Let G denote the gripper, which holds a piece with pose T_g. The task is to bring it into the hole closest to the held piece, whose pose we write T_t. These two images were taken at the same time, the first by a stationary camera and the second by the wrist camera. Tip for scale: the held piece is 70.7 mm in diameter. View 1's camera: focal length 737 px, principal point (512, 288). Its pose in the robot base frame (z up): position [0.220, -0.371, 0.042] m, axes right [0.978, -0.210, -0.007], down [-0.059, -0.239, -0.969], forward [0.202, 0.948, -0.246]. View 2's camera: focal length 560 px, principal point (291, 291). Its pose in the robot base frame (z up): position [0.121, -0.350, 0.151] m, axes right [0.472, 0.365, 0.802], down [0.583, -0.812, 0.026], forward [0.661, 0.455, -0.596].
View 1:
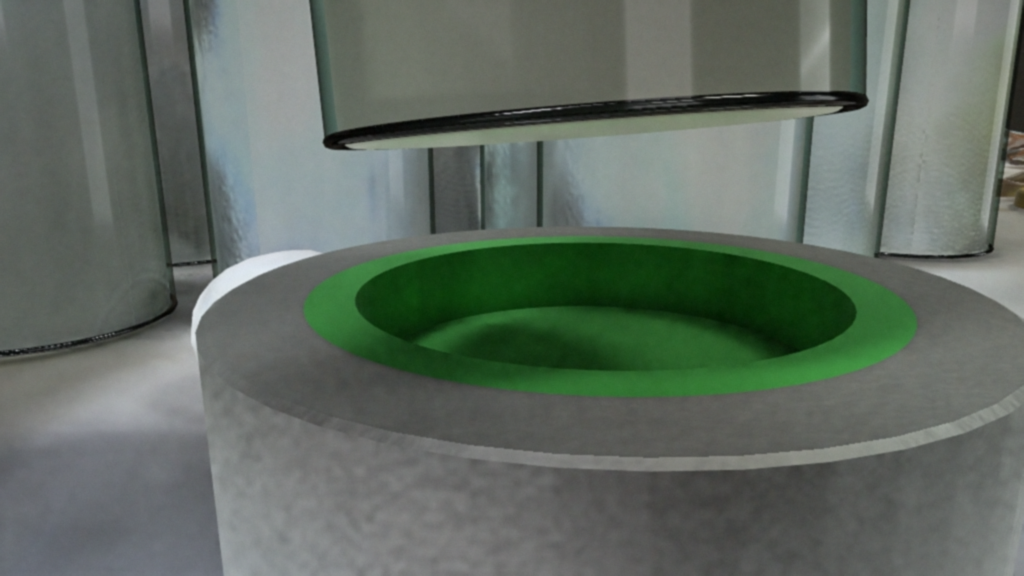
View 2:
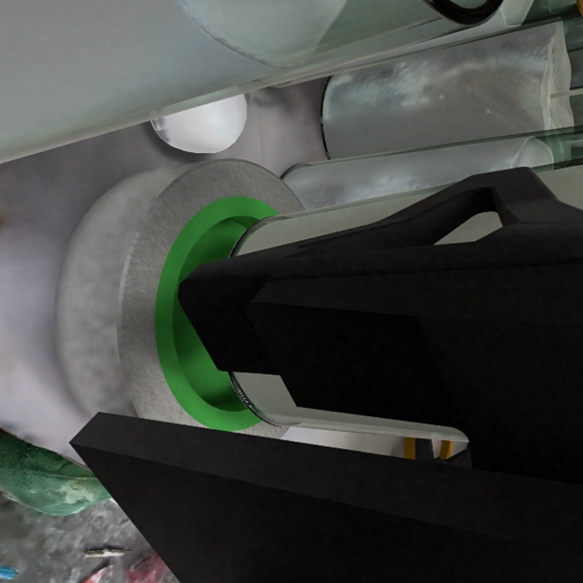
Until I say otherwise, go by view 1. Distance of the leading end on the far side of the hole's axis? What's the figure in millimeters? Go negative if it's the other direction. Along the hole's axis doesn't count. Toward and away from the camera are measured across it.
-4

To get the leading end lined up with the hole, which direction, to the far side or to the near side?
far side

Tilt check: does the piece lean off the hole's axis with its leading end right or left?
right

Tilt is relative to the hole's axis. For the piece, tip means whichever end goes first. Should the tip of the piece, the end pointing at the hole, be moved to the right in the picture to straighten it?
No

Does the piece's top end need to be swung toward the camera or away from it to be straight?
The top end needs to be swung toward the camera.
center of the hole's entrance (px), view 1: (596, 286)
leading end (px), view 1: (585, 132)
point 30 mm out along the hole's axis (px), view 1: (601, 81)
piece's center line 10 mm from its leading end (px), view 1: (581, 58)
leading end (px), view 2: (288, 319)
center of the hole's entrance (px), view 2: (246, 313)
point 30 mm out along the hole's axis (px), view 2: (313, 317)
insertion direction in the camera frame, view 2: [-0.80, -0.03, 0.60]
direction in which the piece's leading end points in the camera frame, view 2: [-0.81, 0.07, 0.58]
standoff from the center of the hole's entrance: 23 mm
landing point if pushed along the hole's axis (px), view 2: (238, 316)
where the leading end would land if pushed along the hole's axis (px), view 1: (582, 293)
